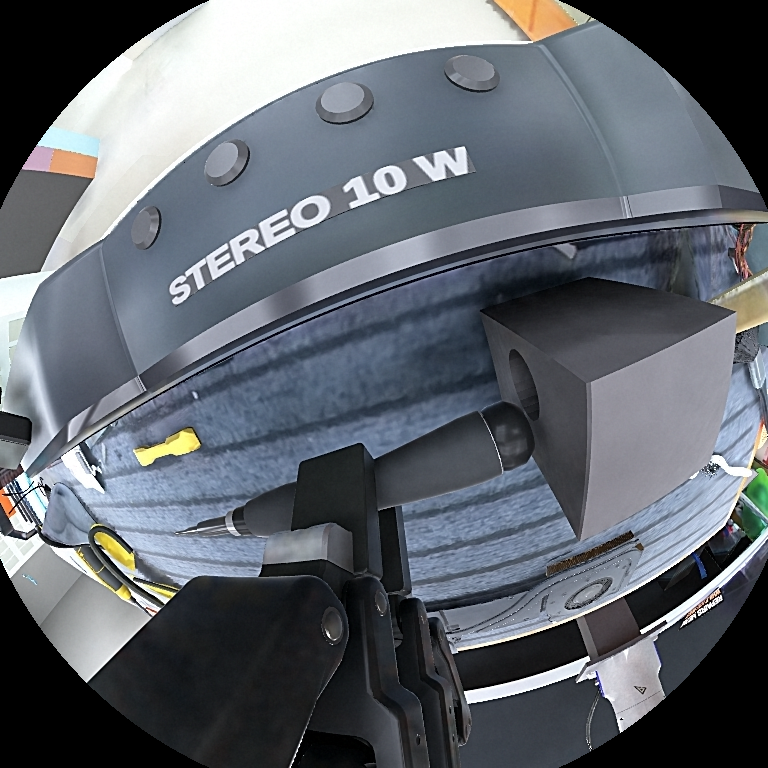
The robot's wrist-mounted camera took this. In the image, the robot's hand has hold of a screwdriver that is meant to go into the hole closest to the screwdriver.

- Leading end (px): (527, 425)
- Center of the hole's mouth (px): (523, 385)
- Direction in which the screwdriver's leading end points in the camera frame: [0.92, -0.38, -0.12]
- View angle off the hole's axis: 75°
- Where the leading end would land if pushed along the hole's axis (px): (536, 422)
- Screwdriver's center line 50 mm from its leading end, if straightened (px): (373, 473)
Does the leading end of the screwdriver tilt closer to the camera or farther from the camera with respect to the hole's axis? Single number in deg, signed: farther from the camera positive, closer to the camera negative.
+3
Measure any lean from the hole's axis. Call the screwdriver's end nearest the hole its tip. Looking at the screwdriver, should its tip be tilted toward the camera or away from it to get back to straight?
toward
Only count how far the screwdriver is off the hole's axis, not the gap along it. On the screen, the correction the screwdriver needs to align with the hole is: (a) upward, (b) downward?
(a) upward
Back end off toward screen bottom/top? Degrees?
Toward screen bottom, 4°
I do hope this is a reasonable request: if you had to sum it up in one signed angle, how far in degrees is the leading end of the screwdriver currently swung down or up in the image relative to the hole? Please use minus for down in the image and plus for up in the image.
+4°
